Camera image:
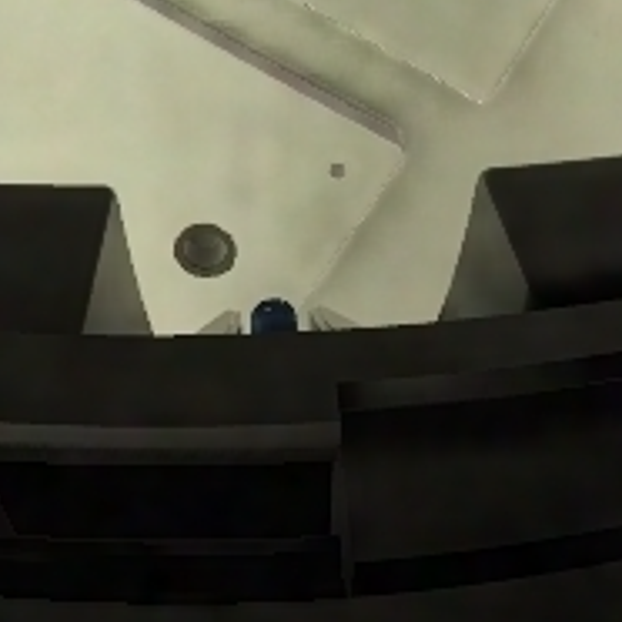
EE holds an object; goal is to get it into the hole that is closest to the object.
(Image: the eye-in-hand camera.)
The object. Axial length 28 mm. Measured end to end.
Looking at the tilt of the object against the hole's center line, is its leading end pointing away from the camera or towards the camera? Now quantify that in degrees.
Hard to tell from this view: somewhere between 22° towards and 10° away. I'd look again from closer, or from another side.

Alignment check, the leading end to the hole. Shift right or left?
Left

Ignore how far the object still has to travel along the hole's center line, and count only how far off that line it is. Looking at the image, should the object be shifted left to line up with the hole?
Yes

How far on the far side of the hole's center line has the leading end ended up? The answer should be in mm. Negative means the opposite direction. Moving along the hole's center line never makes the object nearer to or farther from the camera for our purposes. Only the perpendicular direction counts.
1

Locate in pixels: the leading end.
(273, 316)

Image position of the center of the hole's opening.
(205, 251)

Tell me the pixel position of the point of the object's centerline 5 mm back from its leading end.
(274, 329)

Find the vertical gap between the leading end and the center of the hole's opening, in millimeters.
24 mm

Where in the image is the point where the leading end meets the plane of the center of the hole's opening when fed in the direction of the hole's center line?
(268, 255)

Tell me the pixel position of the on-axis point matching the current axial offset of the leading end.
(202, 312)

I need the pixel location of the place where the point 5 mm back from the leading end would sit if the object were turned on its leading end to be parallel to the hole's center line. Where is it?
(274, 331)
